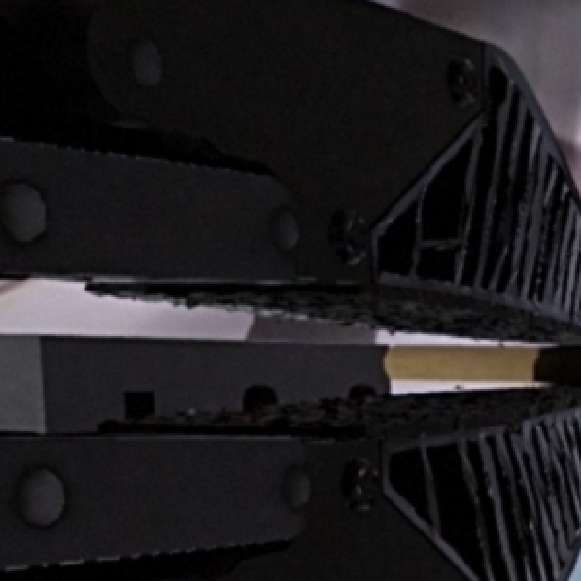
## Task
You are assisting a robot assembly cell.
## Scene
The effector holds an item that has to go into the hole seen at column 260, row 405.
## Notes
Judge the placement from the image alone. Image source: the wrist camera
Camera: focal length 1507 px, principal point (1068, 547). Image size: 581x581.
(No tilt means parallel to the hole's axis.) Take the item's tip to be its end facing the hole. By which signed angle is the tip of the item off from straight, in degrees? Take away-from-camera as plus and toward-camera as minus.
-3.3°
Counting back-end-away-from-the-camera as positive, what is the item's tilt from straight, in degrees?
3.3 degrees
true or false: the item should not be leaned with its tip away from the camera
false
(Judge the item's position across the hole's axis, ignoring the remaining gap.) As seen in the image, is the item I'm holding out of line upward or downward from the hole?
upward
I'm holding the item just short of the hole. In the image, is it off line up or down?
up
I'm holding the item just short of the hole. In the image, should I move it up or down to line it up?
down
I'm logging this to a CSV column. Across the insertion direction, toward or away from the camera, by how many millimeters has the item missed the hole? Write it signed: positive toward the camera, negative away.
7
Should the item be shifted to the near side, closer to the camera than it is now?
No
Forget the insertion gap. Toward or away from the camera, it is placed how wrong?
Too much toward the camera
